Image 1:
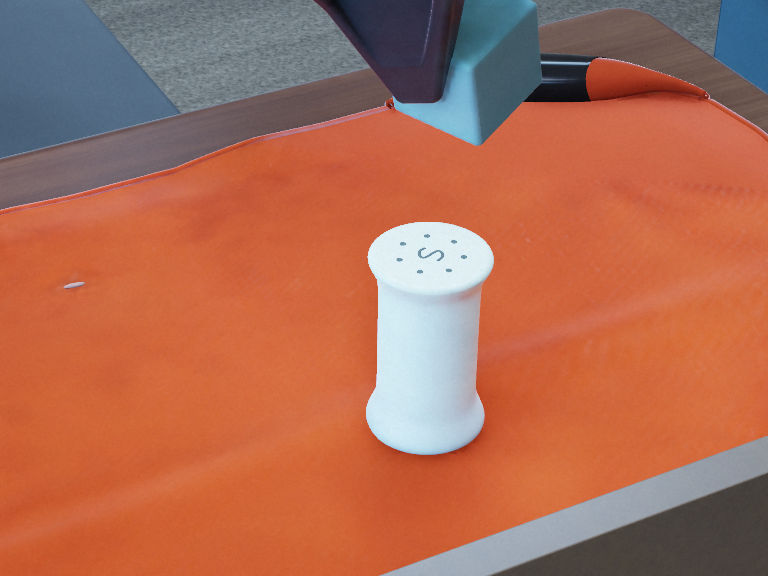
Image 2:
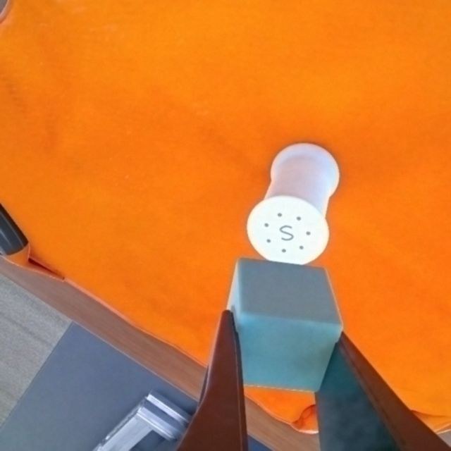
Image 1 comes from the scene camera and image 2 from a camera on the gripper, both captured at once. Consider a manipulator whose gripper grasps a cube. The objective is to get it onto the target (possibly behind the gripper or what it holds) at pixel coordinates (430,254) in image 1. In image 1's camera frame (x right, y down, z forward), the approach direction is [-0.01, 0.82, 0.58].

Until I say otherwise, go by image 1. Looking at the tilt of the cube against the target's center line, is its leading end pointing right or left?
right
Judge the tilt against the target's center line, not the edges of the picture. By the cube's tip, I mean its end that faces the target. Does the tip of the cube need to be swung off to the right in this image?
No.
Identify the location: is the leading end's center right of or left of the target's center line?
right
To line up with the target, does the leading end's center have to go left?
yes
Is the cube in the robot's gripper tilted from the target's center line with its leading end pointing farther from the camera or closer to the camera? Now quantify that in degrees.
farther, 14.1°
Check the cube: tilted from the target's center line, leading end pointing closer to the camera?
no
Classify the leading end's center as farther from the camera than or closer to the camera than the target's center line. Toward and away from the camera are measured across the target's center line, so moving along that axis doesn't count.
closer
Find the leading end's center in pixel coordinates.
(468, 96)
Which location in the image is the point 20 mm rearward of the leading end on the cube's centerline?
(460, 26)
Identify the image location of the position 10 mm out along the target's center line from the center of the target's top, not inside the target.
(432, 217)
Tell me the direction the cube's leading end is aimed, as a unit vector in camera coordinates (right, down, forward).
[0.12, 0.65, 0.75]
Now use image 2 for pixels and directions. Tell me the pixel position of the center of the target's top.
(286, 233)
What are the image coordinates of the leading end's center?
(273, 294)
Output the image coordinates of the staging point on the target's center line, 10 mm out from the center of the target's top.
(282, 248)
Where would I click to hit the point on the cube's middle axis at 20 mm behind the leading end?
(281, 348)
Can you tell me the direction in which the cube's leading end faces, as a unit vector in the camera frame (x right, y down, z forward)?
[-0.02, -0.53, 0.85]
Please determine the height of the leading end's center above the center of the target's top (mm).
46 mm
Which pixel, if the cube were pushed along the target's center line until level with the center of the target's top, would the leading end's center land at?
(297, 211)
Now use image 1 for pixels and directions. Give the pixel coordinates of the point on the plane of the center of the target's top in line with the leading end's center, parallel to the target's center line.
(460, 272)
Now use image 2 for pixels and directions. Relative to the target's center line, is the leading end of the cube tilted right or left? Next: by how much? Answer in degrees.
left, 15.4°
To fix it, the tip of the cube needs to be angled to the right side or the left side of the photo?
It needs to be angled to the right side.
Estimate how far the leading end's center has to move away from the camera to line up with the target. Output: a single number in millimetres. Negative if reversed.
10
